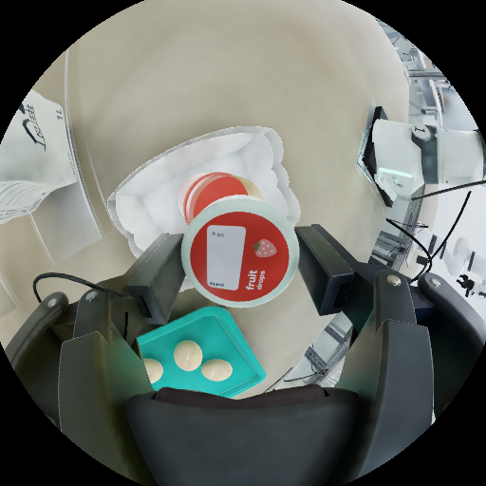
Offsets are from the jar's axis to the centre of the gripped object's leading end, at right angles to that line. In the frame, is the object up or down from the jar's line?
It's down from the line in the frame.

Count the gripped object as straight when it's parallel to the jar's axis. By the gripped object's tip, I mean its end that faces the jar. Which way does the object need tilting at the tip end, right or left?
Left

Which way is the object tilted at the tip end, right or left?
Right

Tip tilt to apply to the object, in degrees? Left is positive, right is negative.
+24.7°

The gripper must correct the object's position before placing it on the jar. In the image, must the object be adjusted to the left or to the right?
To the right

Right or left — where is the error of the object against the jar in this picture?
Left
